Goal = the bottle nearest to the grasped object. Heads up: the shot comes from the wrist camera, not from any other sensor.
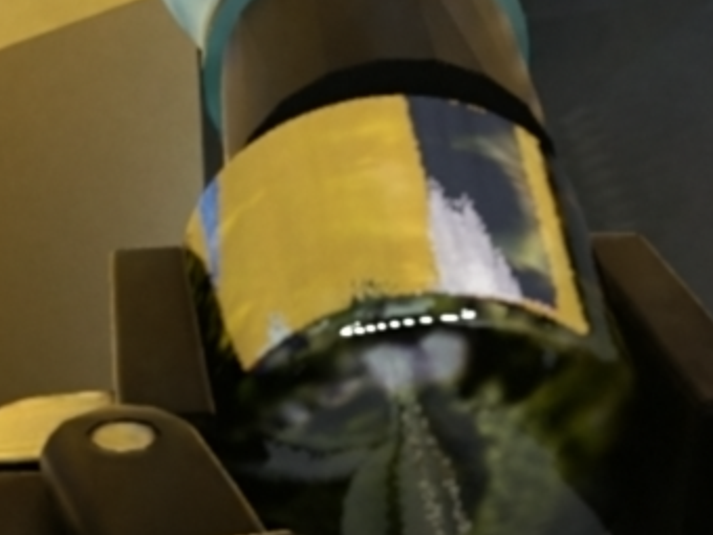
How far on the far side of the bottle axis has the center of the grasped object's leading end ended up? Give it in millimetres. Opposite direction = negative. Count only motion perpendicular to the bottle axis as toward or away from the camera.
0.2
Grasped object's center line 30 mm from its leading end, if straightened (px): (417, 454)
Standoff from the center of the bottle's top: 8.0 mm
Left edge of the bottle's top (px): (230, 238)
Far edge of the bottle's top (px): (419, 335)
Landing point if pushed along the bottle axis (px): (370, 211)
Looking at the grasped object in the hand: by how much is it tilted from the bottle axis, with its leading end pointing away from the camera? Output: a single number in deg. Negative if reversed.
-7
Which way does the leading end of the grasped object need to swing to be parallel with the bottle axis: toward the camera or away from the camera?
Away
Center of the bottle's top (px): (393, 205)
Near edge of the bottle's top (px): (364, 61)
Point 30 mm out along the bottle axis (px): (433, 388)
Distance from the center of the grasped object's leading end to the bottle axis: 2.4 mm
